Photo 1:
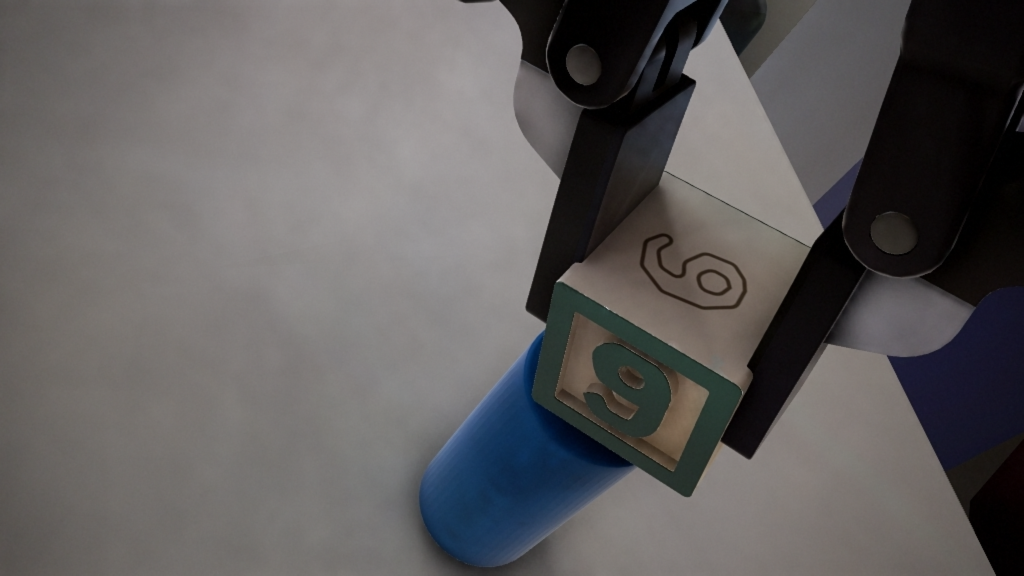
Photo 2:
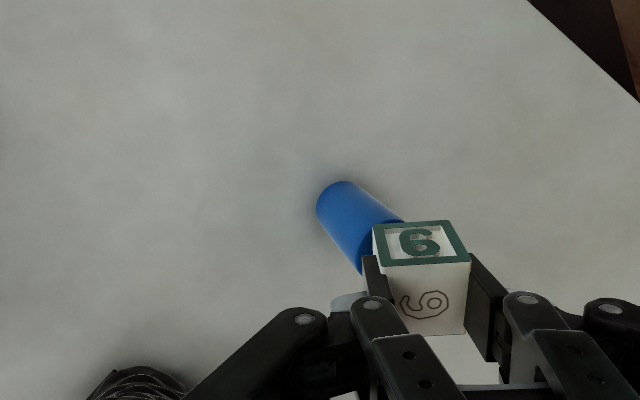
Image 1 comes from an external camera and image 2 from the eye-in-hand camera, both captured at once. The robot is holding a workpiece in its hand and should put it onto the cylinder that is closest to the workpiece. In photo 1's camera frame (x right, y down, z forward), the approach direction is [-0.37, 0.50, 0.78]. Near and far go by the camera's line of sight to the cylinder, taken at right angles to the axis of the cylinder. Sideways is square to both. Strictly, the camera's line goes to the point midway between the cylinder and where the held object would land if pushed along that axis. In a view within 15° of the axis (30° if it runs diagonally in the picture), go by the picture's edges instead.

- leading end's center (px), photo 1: [653, 386]
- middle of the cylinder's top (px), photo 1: [603, 386]
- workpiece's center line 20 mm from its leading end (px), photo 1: [681, 312]
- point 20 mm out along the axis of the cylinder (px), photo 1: [660, 333]
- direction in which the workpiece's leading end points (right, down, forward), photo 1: [-0.10, 0.64, 0.76]
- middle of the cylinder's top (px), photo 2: [388, 253]
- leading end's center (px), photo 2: [409, 255]
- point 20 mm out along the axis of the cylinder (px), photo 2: [411, 276]
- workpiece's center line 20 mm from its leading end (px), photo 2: [419, 284]
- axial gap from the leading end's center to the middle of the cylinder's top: 7.5 mm
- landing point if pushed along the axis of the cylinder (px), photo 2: [401, 247]
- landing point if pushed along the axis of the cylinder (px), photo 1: [632, 404]
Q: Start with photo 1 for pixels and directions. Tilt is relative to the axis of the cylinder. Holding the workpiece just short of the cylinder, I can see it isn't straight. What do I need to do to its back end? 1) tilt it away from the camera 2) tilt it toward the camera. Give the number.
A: 1
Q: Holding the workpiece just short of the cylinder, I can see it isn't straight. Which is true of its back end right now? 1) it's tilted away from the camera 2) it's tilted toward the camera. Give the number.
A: 2
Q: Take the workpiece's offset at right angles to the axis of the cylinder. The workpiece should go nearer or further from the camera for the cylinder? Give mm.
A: Nearer, 2.1 mm.
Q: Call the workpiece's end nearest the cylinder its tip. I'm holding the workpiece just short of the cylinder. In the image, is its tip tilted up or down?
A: Down
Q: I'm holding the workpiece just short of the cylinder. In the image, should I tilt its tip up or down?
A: Up
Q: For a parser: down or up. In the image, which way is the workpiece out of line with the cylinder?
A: down
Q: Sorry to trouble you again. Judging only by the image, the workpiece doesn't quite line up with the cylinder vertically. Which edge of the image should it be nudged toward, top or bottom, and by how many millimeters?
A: Top, 5.6 mm
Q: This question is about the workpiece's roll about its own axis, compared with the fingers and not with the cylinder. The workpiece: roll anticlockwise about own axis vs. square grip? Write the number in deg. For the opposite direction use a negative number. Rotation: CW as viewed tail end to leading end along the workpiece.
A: 2
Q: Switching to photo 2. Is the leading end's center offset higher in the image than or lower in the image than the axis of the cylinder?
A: higher
